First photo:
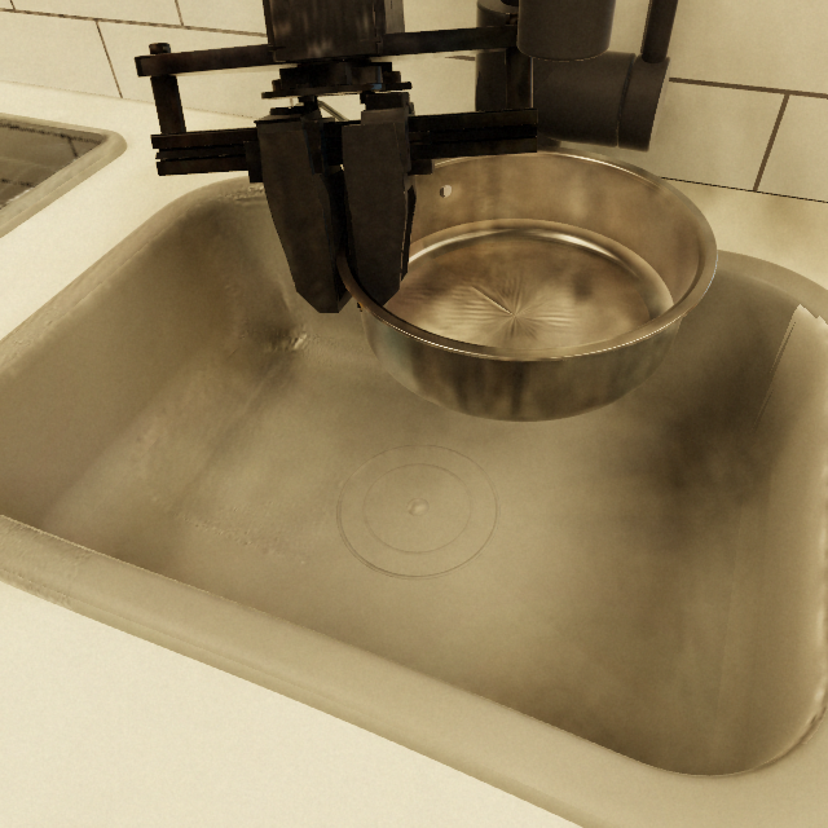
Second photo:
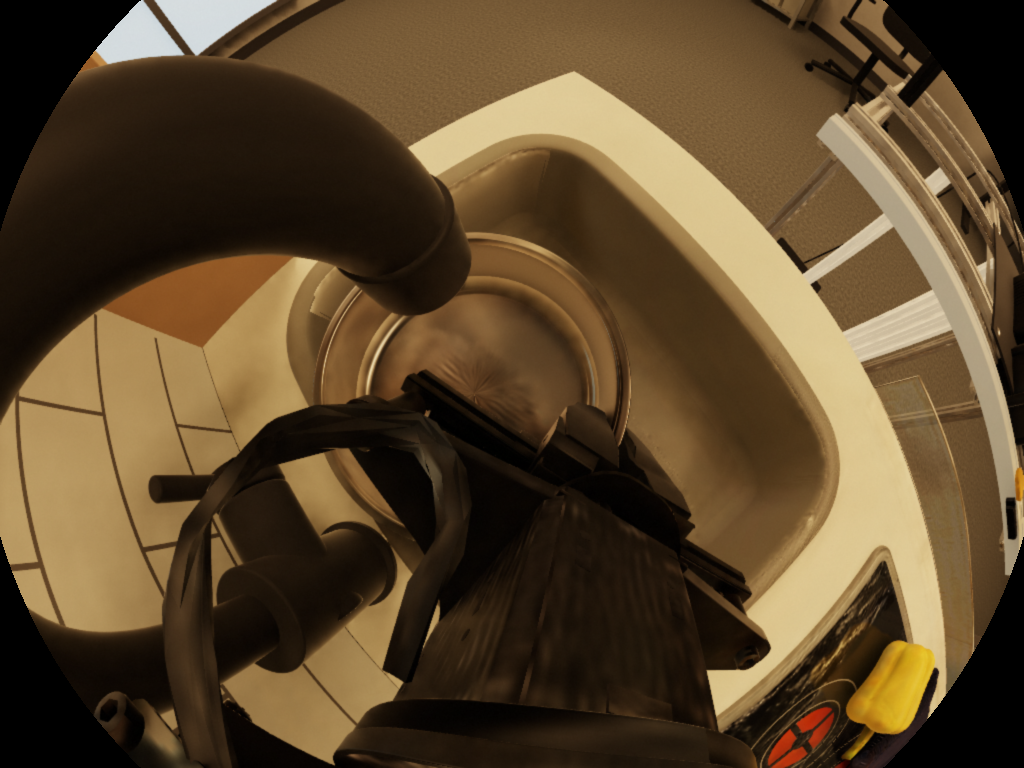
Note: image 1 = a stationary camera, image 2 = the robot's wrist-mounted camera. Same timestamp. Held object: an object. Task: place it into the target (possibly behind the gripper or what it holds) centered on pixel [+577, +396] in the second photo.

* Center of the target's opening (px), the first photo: [402, 366]
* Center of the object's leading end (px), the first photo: [514, 318]
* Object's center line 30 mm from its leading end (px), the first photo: [520, 229]
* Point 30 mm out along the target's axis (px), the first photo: [395, 277]
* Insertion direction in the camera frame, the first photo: [0.04, 0.68, 0.73]
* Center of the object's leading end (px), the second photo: [474, 393]
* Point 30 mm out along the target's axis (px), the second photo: [591, 382]
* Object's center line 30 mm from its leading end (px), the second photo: [460, 378]
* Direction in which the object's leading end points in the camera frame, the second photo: [0.03, 0.17, 0.98]
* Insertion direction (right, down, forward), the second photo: [0.04, 0.17, 0.98]
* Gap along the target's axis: 1.3 mm
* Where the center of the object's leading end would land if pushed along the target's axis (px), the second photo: [475, 394]
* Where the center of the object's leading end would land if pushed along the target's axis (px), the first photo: [514, 321]

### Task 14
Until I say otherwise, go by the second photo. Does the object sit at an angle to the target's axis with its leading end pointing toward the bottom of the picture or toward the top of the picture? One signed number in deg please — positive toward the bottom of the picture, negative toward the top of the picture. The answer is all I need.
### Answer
0

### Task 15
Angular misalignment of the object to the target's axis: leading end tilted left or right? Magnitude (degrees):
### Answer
Left, 1°

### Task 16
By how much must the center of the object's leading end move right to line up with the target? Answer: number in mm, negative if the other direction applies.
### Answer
37.6

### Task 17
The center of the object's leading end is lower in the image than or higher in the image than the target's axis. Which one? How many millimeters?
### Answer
Higher, 1.2 mm

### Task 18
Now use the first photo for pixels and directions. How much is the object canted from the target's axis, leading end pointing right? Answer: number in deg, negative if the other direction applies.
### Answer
1
